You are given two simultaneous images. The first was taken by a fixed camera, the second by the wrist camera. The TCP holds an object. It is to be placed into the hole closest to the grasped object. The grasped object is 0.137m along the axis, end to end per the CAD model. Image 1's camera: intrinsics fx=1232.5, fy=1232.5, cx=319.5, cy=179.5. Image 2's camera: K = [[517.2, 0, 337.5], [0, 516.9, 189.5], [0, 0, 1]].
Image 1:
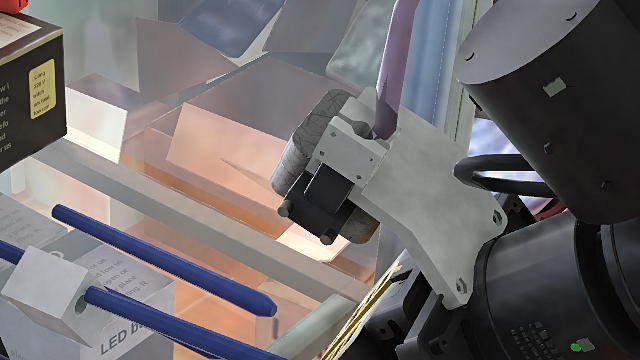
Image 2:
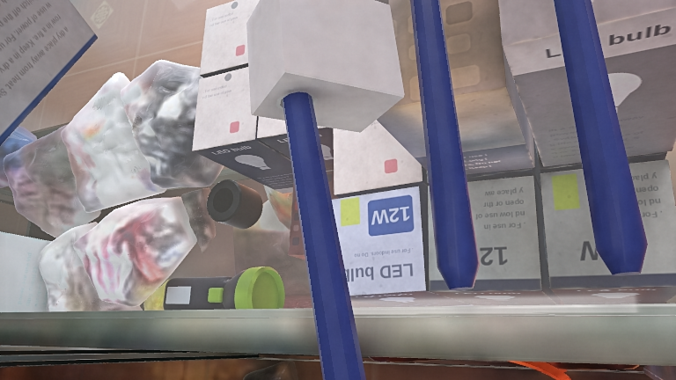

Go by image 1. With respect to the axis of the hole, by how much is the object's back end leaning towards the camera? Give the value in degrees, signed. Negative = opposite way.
-4.1
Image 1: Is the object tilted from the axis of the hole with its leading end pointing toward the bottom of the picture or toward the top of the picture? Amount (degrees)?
down, 1.3 degrees
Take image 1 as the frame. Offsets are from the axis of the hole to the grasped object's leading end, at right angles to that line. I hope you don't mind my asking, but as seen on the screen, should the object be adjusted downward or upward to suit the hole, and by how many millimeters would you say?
Downward, 5.3 mm
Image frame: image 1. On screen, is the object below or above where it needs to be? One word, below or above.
above
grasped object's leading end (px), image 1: (89, 294)
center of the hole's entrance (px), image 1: (81, 304)
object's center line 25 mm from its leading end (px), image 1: (139, 314)
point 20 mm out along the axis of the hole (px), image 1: (119, 321)
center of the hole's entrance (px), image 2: (297, 102)
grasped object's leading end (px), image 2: (297, 99)
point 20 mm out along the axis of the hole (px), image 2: (302, 169)
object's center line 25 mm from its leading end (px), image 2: (311, 186)
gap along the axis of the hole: 2.2 mm
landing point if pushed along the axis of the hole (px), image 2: (296, 92)
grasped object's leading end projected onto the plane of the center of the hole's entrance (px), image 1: (84, 292)
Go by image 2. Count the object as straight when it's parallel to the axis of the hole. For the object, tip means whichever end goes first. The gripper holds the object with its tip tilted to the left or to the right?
The tip is tilted to the left.
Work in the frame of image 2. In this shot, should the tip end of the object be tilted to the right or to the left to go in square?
It should be tilted to the right.
